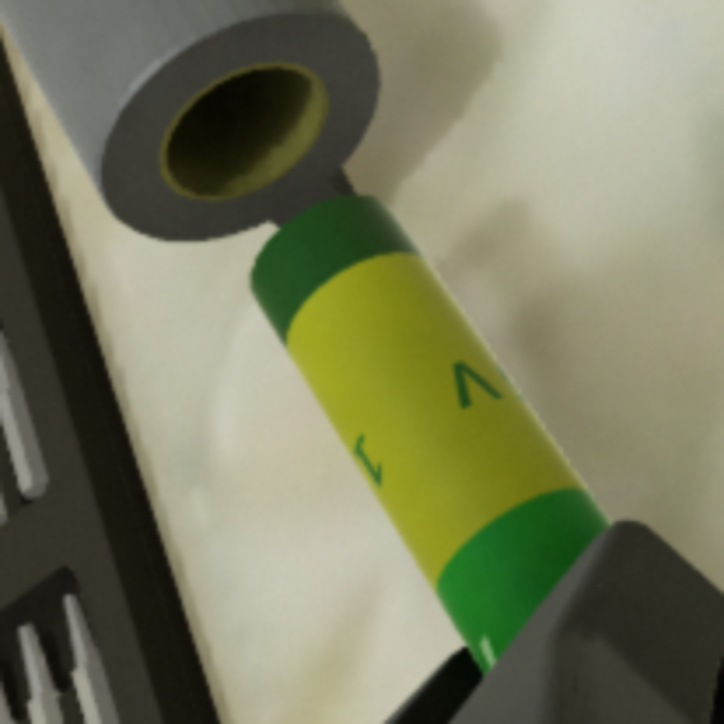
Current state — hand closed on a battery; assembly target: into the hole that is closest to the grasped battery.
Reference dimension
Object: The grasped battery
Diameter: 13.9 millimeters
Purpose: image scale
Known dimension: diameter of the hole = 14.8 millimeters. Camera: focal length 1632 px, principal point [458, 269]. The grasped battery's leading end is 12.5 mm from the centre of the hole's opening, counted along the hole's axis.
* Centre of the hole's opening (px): [245, 133]
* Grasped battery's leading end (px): [322, 251]
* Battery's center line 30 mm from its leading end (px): [501, 525]
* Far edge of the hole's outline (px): [273, 176]
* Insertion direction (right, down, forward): [-0.49, -0.71, 0.50]
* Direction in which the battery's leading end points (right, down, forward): [-0.50, -0.70, 0.52]
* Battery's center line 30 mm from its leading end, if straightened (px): [500, 528]
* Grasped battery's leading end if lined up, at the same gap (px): [309, 233]
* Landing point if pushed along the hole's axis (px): [258, 152]

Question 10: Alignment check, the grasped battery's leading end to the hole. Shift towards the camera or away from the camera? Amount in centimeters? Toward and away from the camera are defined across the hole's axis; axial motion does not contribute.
Towards, 0.3 cm

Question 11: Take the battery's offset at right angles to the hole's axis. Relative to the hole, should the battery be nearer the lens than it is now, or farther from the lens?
Nearer
